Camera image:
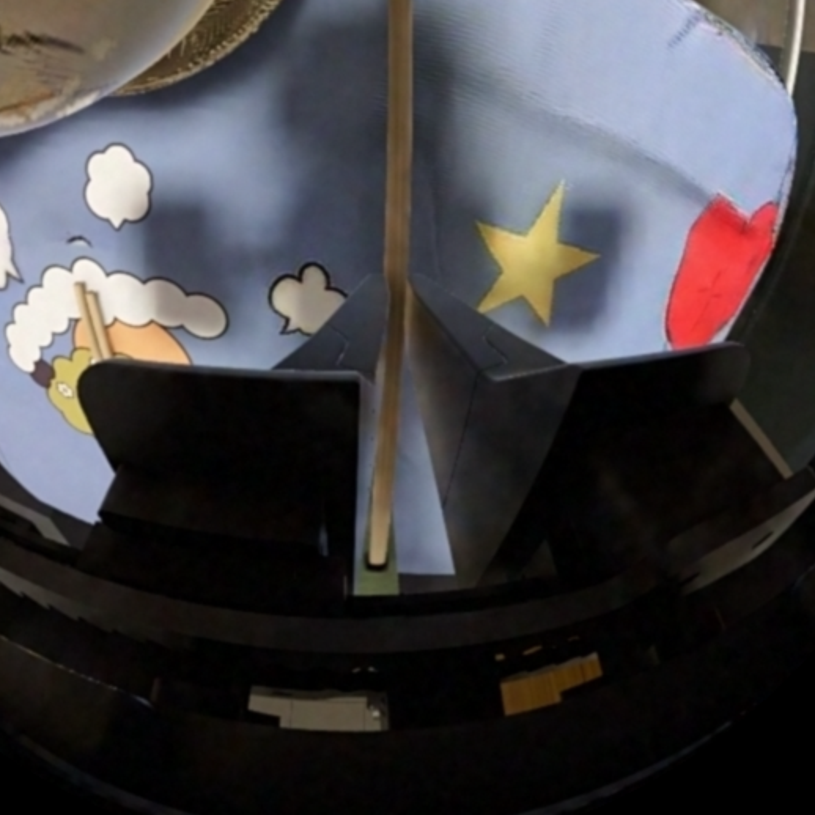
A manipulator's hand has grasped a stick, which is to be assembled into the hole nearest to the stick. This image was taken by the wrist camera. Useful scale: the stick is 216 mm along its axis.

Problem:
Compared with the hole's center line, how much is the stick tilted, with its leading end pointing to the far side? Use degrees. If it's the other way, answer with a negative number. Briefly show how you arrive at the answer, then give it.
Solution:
Leading end at [377, 558]
50 mm back along its center line: [383, 487]
If it were straight, that would be at [397, 502]
The difference has a component of 11.5 px to the far side
At about 2.43 px/mm, that's 11.5 / 2.43 = 4.7 mm
Its back end leans asin(4.7 / 50) = 5° that way, so its leading end points to the near side
So: -5
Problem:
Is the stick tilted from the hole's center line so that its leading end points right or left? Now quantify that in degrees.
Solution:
right, 7 degrees
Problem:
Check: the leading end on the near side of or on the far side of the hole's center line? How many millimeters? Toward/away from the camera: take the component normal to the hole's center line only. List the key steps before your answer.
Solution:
Leading end at [377, 558], hole at [376, 561]
Gap along the axis ≈ 1.5 mm
Pushed straight in, it lands at [376, 560]
Its miss has a component of 1.5 px to the far side
Scale that way ≈ 2.05 px/mm
Offset = 1.5 / 2.05 = 0.7 mm
So: far side, 0.7 mm
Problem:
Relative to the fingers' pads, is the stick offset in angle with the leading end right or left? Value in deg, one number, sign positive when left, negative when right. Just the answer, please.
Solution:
0
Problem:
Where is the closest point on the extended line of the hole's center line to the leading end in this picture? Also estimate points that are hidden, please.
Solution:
[376, 560]
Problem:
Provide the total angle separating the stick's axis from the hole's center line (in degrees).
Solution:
9 degrees
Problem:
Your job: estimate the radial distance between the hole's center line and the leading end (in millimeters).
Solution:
0.7 mm
